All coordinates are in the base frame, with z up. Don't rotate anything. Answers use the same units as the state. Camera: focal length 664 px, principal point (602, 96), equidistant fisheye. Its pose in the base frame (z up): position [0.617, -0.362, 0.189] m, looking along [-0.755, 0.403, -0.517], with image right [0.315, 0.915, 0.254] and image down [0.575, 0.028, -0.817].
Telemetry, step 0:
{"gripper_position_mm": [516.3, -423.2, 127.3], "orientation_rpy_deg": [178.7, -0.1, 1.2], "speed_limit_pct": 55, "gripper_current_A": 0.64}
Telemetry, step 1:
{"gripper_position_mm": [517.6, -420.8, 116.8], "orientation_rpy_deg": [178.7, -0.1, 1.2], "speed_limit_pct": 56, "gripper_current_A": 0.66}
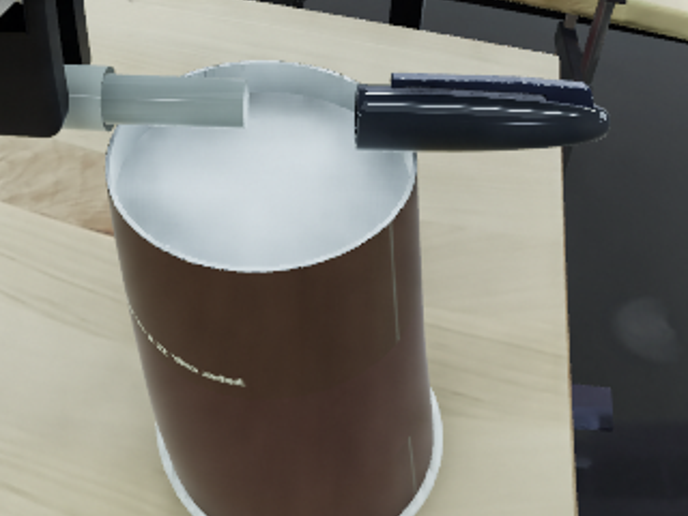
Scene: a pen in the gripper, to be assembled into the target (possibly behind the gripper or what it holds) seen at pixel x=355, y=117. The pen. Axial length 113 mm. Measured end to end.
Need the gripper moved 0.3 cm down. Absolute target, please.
[517.6, -420.8, 113.8]

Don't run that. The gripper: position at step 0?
[516.3, -423.2, 127.3]
